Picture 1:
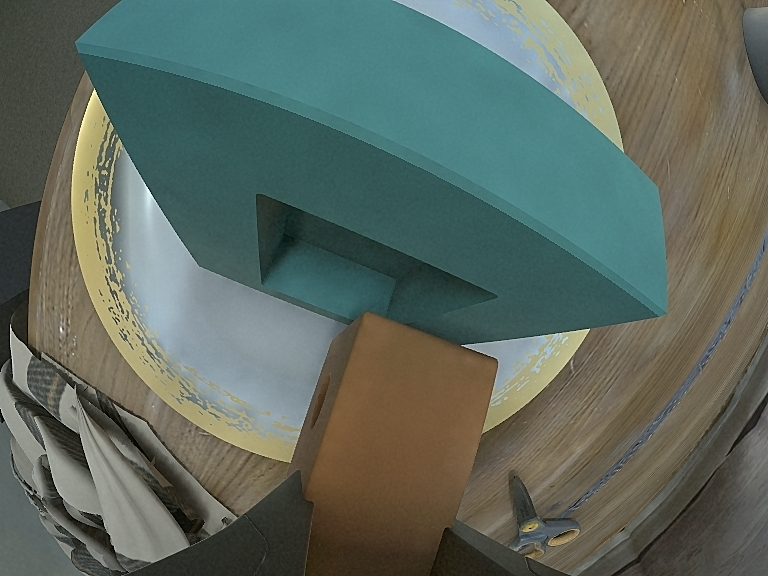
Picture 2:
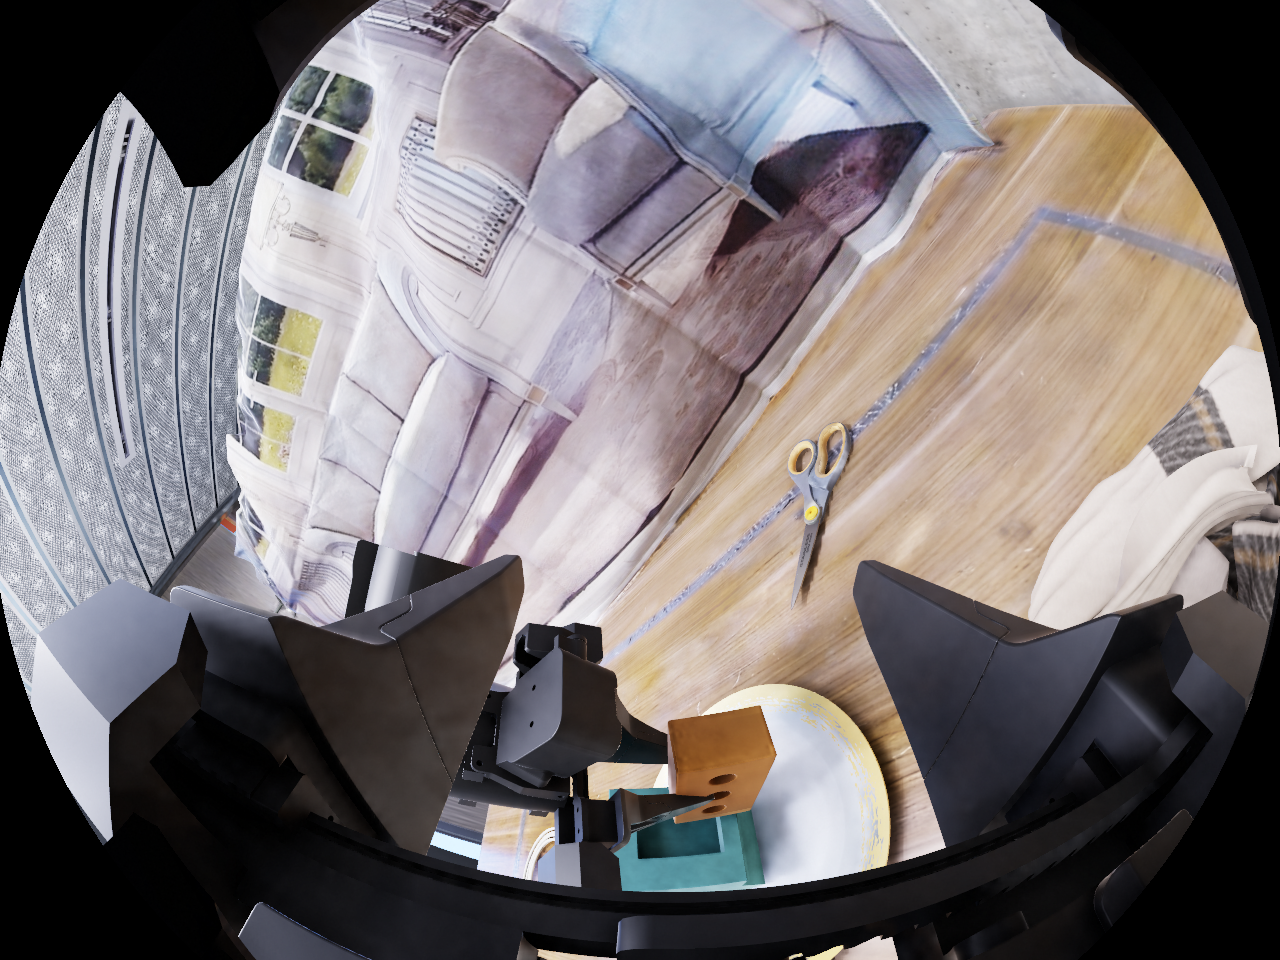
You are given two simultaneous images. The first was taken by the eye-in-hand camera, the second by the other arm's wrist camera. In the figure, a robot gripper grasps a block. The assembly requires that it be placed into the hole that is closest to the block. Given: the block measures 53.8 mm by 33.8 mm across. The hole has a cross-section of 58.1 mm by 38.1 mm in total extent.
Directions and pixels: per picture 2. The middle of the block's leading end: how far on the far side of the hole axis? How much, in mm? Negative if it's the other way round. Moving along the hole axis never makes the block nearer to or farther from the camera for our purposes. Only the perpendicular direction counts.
30.5
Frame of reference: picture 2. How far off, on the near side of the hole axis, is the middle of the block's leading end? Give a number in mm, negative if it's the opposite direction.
-30.5
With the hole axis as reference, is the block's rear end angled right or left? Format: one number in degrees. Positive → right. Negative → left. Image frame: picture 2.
-2
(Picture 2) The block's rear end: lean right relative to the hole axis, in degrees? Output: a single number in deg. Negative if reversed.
-2
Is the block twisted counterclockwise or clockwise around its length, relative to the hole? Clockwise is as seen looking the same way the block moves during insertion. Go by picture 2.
counterclockwise
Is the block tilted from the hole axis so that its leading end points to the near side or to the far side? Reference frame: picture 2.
far side
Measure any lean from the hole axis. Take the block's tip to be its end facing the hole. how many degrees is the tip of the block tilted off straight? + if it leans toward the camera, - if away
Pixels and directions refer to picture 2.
-2°
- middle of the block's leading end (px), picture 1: (399, 347)
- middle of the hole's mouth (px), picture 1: (342, 289)
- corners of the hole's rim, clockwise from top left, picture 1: (255, 191), (500, 296), (380, 330), (261, 284)
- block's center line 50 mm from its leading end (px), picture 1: (347, 512)
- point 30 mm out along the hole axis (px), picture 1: (296, 425)
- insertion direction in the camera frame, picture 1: [0.29, -0.91, 0.30]
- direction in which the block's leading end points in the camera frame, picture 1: [0.29, -0.89, 0.34]
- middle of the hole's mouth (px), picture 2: (679, 831)
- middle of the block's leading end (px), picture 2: (708, 797)
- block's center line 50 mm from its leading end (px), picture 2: (714, 772)
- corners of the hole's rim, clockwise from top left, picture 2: (635, 810), (717, 804), (725, 851), (637, 859)
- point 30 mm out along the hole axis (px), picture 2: (682, 819)
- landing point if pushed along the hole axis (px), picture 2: (708, 799)
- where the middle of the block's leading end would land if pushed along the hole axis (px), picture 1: (403, 334)
